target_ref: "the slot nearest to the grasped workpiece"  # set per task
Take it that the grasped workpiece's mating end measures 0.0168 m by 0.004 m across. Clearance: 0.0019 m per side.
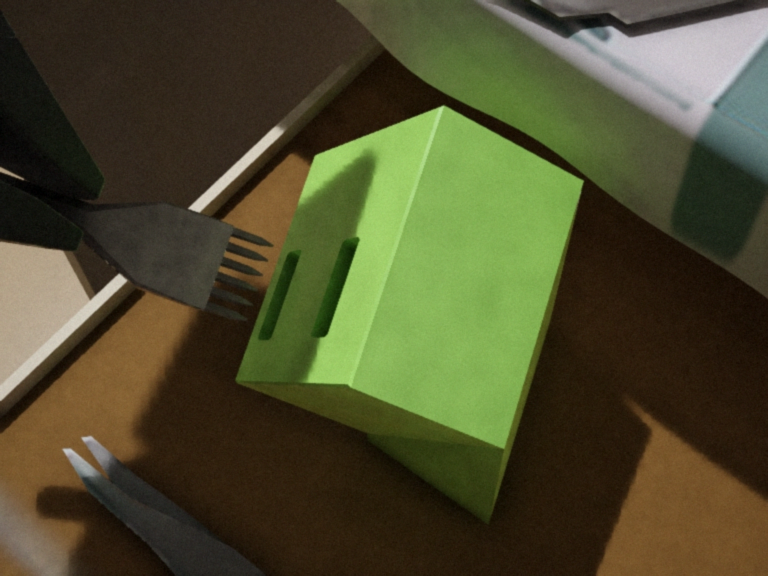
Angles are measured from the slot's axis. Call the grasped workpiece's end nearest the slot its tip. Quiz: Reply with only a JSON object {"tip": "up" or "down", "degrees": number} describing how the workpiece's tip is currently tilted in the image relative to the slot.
{"tip": "up", "degrees": 4}
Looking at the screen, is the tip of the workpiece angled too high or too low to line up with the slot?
Too high
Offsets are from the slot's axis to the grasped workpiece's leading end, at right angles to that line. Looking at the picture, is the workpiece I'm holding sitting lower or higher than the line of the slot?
lower
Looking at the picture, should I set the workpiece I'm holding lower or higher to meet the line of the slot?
higher
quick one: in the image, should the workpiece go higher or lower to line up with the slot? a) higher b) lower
a
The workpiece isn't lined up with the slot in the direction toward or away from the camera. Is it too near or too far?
Too near
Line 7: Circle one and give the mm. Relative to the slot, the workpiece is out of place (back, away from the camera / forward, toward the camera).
Forward, toward the camera, 1.6 mm
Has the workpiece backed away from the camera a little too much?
No
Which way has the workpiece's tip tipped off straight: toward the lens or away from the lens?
Toward the lens, by 18°.
